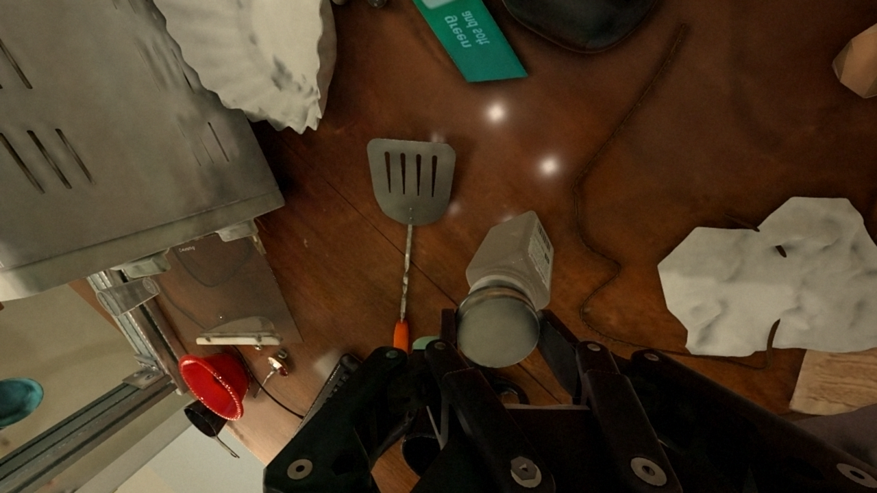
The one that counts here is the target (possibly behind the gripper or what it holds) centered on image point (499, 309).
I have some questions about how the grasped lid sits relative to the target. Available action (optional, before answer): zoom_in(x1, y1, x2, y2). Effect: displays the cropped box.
zoom_in(420, 230, 570, 380)
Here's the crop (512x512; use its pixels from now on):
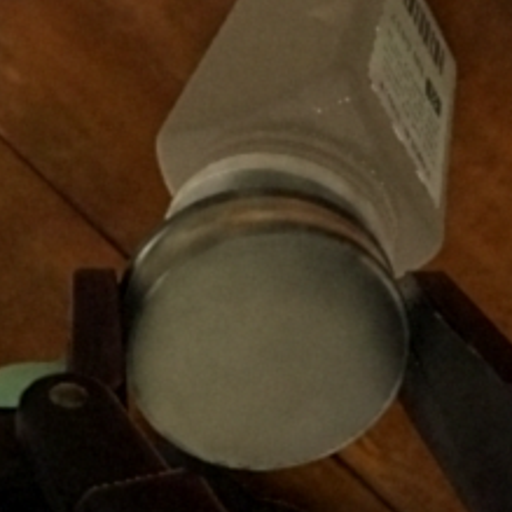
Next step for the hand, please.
Swing the grasped lid's back end 19° to the left and 10° further from the camera, pivoting on its leading end. Then push it straight on.
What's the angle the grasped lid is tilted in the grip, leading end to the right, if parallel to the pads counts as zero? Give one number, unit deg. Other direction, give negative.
0
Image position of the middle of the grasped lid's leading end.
(255, 311)
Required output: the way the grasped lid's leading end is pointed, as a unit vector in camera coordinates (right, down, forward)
[0.01, -0.32, 0.95]
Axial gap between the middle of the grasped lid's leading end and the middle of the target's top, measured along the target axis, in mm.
11.6 mm
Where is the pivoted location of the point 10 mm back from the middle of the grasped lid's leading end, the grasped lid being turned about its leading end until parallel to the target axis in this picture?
(242, 353)
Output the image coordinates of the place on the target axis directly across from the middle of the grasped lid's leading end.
(257, 312)
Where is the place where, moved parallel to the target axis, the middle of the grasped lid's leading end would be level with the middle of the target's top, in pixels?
(268, 269)
